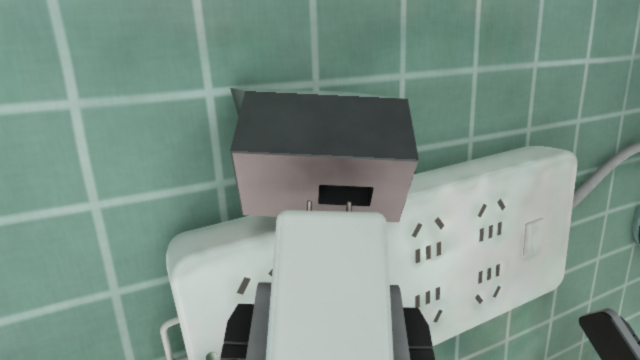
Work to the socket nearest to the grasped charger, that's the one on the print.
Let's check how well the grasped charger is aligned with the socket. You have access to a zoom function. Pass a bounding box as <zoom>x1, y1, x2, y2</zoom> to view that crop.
<zoom>130, 50, 440, 360</zoom>
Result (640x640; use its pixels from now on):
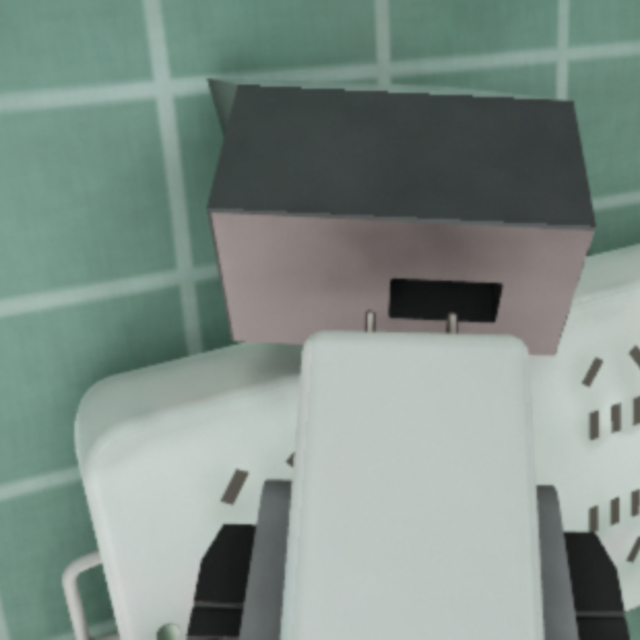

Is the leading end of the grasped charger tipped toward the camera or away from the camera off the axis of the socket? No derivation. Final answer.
Toward

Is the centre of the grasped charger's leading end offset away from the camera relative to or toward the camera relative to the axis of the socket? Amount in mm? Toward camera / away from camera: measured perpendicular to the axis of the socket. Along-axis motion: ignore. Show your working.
Leading end at (411, 318), socket at (444, 301)
Gap along the axis ≈ 7.5 mm
Pushed straight in, it lands at (411, 282)
Its miss has a component of 19.1 px toward the camera
Scale that way ≈ 3.87 px/mm
Offset = 19.1 / 3.87 = 4.9 mm
=> 4.9 mm toward

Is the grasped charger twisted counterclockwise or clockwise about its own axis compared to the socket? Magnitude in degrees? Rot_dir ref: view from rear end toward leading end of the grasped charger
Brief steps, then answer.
Across its leading end, its midline runs from (365, 317) to (456, 319)
Matched to the socket, that would run from (365, 317) to (456, 320)
So it's rolled about 1° counterclockwise
=> 1° counterclockwise

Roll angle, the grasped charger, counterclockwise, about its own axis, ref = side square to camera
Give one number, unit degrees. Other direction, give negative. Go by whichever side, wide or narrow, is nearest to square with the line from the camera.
-1

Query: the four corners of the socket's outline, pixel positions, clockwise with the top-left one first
(390, 278), (503, 283), (495, 323), (388, 318)

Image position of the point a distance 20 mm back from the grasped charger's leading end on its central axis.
(409, 444)

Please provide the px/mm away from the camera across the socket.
3.8
